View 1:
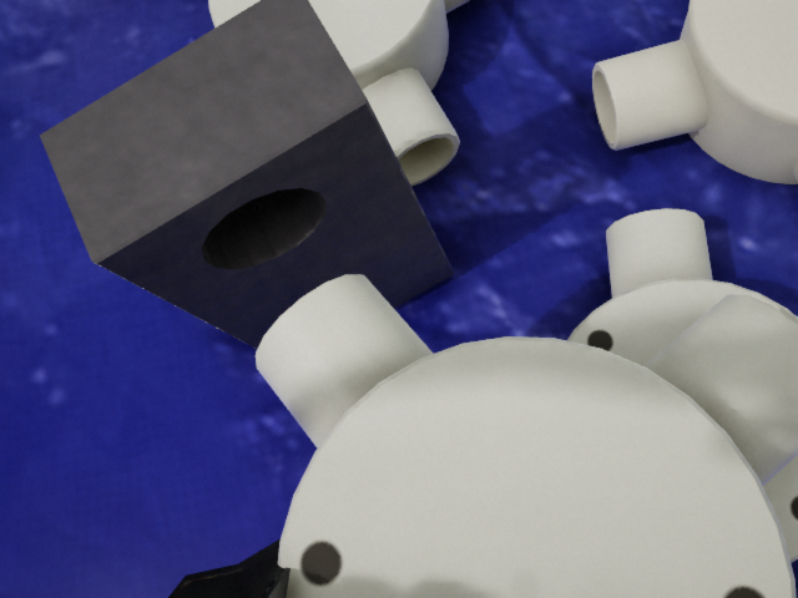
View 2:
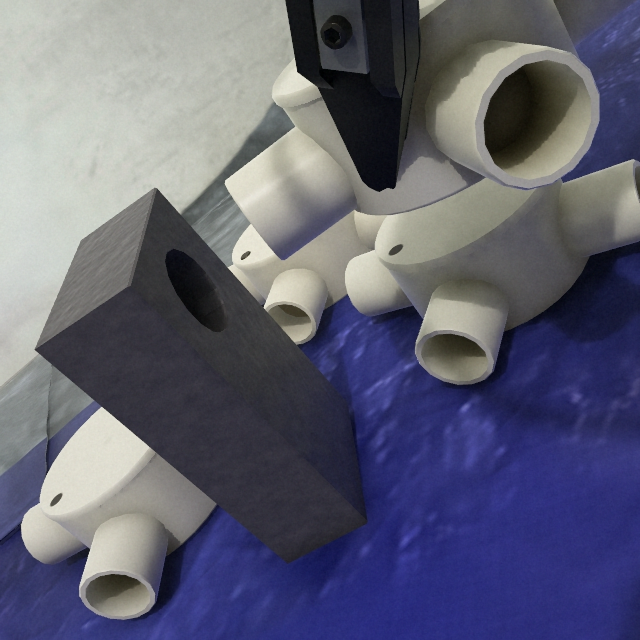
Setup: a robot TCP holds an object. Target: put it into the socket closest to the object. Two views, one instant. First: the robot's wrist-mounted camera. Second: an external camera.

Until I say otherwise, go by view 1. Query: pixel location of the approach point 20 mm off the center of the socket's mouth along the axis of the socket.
(309,317)

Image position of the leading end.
(312,322)

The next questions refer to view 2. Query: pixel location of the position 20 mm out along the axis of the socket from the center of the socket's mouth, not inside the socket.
(259,250)

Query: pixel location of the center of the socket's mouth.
(197,290)

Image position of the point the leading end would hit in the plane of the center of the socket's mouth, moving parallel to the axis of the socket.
(181,270)

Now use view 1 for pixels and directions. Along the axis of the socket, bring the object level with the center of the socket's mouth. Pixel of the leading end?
(258,215)

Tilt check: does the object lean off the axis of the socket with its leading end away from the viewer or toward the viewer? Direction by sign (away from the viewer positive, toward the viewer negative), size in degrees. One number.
0.7

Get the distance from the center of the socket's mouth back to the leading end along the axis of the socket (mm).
23.5 mm

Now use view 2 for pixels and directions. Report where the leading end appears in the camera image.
(254,221)

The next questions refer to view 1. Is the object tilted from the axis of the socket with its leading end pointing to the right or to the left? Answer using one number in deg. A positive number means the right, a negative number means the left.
-11.6

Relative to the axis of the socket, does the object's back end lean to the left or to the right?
Right

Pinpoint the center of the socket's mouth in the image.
(265,230)

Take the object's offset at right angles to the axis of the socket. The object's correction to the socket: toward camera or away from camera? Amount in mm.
Away from camera, 6.9 mm.

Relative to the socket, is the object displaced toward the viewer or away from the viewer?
Toward the viewer

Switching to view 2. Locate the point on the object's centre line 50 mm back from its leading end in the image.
(416,100)

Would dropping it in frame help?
Yes

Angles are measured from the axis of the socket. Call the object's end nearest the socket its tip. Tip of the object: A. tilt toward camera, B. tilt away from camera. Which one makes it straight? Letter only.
B

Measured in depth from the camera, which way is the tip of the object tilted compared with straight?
Toward the camera
